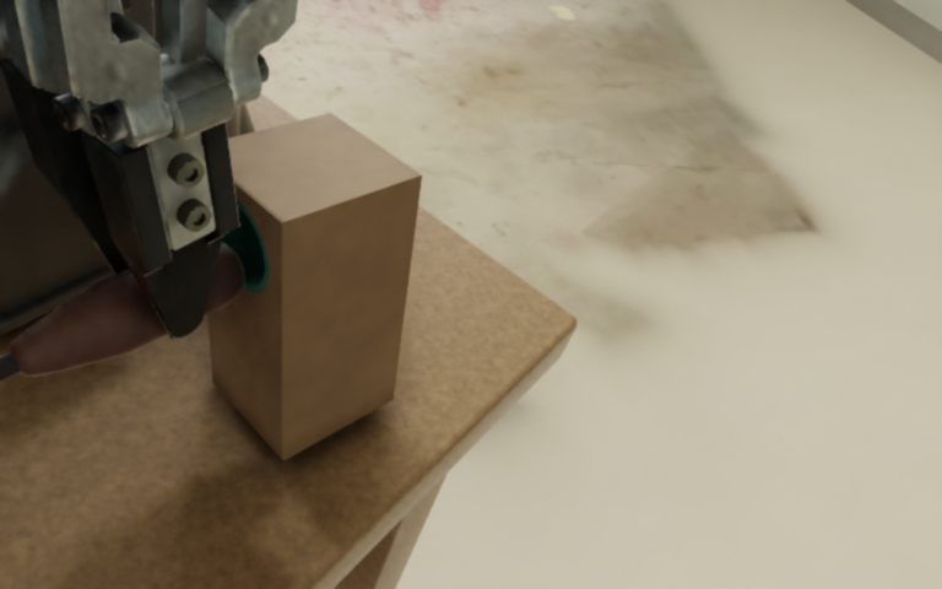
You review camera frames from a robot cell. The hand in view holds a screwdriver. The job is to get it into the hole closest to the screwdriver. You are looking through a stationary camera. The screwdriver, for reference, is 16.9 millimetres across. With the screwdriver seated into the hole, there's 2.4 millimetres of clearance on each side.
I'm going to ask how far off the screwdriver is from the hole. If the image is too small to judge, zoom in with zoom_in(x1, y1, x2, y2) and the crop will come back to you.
zoom_in(0, 50, 410, 460)
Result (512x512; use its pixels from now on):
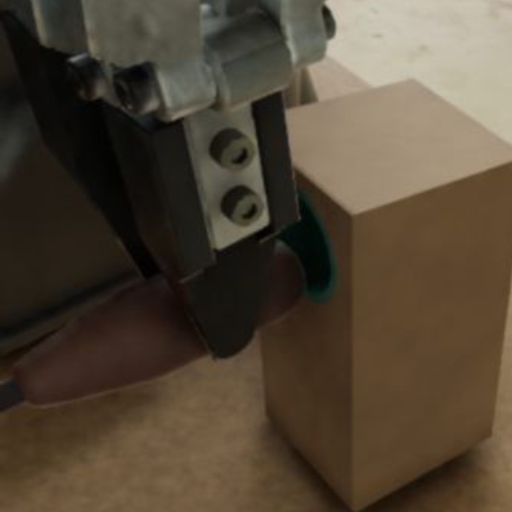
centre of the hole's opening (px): (299, 242)
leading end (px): (290, 267)
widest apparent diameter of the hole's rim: 115 px
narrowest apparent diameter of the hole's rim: 47 px
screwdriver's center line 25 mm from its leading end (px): (172, 320)
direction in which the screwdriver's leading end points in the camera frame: [0.65, -0.41, 0.64]
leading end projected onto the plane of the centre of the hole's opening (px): (297, 264)
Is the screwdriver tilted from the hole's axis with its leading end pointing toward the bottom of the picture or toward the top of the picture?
up
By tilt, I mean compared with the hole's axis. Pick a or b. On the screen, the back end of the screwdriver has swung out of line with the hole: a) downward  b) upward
a
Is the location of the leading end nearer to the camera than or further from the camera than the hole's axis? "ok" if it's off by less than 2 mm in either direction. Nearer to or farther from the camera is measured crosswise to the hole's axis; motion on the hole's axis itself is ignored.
further
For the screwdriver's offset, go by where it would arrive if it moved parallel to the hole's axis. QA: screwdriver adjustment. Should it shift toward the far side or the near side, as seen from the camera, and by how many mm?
Near side, 5 mm
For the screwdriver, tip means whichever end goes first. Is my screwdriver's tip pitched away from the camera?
Yes.
